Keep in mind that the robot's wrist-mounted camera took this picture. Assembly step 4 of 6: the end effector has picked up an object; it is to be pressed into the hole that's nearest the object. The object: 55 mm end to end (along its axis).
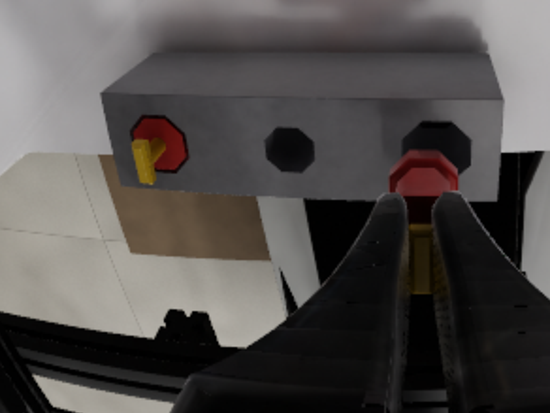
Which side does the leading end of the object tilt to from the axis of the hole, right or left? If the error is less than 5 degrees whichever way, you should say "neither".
neither
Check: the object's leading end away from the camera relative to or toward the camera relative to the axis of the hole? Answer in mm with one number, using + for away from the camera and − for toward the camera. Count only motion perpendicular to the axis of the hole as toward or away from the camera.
2
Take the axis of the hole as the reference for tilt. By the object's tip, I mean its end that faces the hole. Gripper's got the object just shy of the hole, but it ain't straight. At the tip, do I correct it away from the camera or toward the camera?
Toward
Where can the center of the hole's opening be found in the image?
(436, 153)
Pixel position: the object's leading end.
(423, 181)
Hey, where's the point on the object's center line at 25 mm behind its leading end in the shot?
(423, 212)
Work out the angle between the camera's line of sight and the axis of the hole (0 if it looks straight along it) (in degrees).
28
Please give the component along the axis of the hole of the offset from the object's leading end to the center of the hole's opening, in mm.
14
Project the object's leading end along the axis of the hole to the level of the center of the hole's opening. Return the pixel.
(424, 158)
